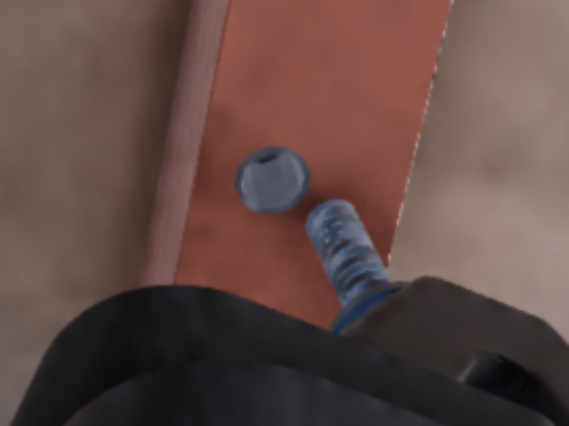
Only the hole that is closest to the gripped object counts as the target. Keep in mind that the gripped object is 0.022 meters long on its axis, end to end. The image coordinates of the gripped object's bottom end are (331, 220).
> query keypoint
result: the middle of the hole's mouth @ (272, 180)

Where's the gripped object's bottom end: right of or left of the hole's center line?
right
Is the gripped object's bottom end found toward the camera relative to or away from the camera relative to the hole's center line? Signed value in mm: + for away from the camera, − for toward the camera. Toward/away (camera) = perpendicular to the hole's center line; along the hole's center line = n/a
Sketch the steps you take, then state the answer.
Leading end at (331, 220), hole at (272, 180)
Gap along the axis ≈ 2.1 mm
Pushed straight in, it lands at (327, 211)
Its miss has a component of 46.5 px away from the camera
Scale that way ≈ 8.17 px/mm
Offset = 46.5 / 8.17 = 5.7 mm
Answer: 5.7
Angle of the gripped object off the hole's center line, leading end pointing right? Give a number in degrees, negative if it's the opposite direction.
-5
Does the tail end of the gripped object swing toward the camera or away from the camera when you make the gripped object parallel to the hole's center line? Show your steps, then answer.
If it were straight, the gripped object would be seen about 30° from end-on
It's seen about 43° from end-on
Its tail end leans 43 - 30 = 13° away from the camera, so its leading end points toward the camera
Answer: toward
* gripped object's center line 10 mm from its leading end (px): (360, 281)
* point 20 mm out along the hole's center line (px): (299, 275)
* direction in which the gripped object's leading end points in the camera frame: [-0.36, -0.50, 0.79]
